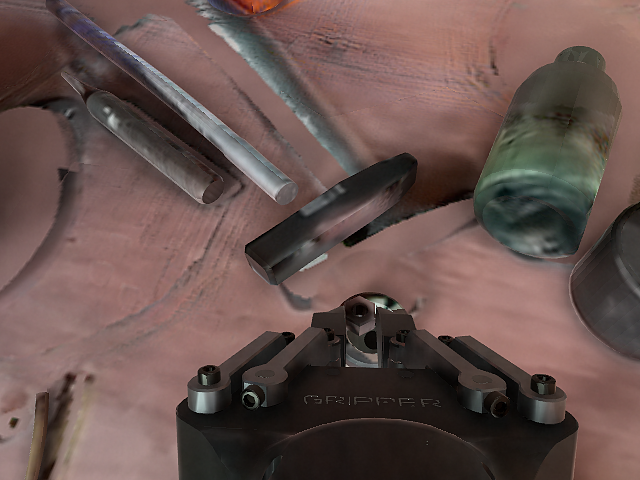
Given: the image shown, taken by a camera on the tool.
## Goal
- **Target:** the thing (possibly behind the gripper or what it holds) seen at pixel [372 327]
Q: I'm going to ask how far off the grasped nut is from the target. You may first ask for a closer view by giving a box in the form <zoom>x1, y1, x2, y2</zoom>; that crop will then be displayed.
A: <zoom>280, 250, 410, 380</zoom>
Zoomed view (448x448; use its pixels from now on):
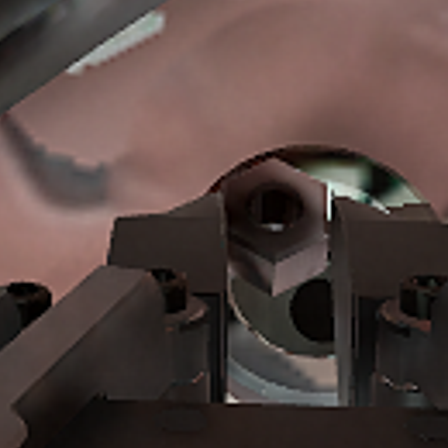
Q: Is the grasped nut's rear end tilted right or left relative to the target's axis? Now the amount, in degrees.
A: 1 degree left
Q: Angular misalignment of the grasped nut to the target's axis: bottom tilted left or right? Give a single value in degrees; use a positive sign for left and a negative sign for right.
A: -1
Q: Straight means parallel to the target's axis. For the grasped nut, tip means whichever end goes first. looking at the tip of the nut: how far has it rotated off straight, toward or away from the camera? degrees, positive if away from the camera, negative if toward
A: -8°
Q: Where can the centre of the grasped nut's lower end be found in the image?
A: (272, 245)
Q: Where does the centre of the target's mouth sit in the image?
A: (317, 267)
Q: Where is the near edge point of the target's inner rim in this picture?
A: (307, 357)
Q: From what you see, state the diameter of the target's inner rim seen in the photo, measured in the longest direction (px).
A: 188
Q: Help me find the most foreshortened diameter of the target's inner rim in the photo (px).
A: 174
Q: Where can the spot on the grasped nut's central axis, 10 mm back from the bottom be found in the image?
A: (274, 206)
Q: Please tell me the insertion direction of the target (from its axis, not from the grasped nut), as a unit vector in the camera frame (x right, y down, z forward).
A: [0.03, 0.52, 0.86]
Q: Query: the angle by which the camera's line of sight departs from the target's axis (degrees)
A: 22
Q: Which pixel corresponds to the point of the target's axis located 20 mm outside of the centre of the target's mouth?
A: (326, 208)
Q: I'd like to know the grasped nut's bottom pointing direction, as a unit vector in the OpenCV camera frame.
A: [0.03, 0.63, 0.78]
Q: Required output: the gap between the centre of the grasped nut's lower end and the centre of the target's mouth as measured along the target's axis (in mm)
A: 6
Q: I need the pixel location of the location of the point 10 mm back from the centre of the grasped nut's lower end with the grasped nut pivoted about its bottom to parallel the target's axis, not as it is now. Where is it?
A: (274, 215)
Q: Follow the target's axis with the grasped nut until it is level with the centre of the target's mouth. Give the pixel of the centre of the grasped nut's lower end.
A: (270, 263)
